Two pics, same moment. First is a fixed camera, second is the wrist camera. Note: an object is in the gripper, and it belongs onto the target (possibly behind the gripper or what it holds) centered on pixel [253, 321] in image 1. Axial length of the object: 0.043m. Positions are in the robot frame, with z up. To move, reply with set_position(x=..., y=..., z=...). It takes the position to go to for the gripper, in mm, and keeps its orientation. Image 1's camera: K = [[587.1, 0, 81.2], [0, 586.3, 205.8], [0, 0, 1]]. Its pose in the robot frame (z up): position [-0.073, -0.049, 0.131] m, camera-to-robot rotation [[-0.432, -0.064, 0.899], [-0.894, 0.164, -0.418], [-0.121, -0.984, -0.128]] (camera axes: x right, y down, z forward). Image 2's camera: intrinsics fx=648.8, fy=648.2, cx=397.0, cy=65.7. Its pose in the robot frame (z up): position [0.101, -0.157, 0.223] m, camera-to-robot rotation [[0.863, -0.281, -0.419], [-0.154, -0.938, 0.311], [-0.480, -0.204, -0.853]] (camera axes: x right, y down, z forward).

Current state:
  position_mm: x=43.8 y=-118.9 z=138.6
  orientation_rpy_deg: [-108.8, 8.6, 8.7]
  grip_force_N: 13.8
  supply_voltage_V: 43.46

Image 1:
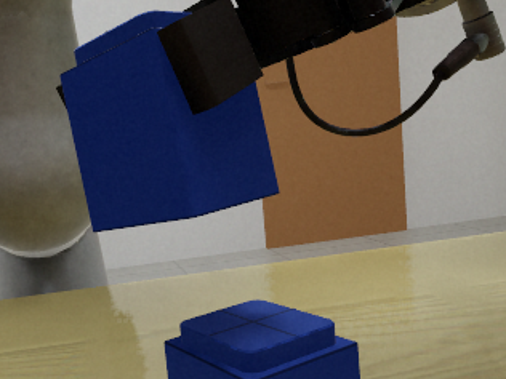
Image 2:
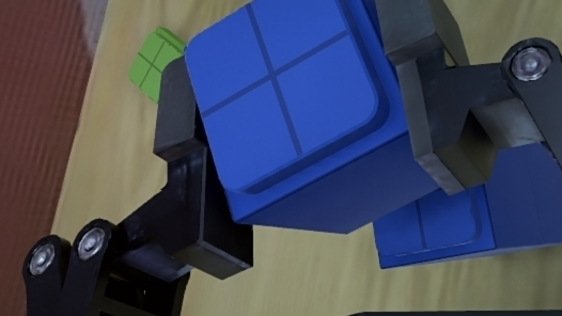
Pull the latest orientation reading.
[-108.8, 8.6, 8.7]
